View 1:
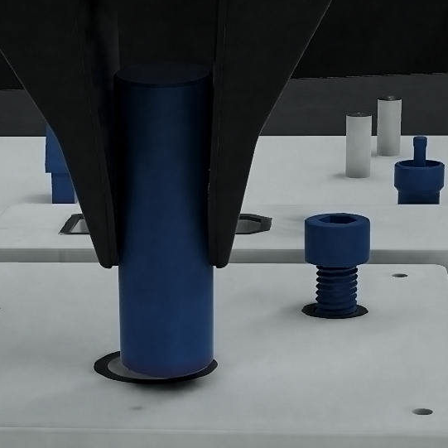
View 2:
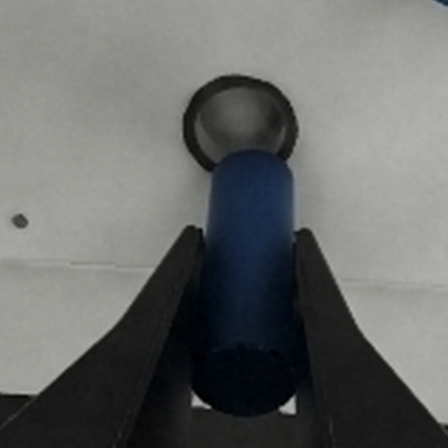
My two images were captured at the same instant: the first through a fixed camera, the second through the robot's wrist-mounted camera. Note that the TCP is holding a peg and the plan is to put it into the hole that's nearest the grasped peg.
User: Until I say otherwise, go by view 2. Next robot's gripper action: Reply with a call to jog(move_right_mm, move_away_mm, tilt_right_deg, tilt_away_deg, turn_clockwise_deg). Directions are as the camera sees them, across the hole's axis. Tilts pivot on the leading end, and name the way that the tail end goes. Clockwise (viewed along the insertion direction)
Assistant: jog(-3.4, -8.9, -1, -6, 0)

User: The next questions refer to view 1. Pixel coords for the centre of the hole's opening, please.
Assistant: (155, 364)

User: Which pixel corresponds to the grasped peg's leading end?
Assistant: (167, 360)

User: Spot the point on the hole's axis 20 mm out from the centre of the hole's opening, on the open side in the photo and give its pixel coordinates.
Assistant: (153, 255)

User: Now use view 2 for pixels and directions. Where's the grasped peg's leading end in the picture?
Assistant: (252, 182)

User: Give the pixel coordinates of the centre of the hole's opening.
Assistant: (240, 130)

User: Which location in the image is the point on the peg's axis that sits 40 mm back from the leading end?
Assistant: (243, 333)

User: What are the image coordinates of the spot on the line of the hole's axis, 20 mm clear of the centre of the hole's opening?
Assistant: (234, 181)

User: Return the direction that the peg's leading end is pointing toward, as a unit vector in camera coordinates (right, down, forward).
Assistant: [0.07, -0.63, 0.77]

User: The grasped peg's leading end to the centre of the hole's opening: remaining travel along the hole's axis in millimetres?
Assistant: 4 mm

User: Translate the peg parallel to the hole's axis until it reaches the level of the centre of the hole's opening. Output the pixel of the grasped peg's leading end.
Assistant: (253, 173)

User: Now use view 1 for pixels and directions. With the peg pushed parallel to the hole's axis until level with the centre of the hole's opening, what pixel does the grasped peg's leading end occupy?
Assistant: (167, 380)

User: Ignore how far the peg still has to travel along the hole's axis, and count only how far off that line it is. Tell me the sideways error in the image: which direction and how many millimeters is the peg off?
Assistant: Right, 2 mm

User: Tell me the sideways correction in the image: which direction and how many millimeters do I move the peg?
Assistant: Left, 2 mm
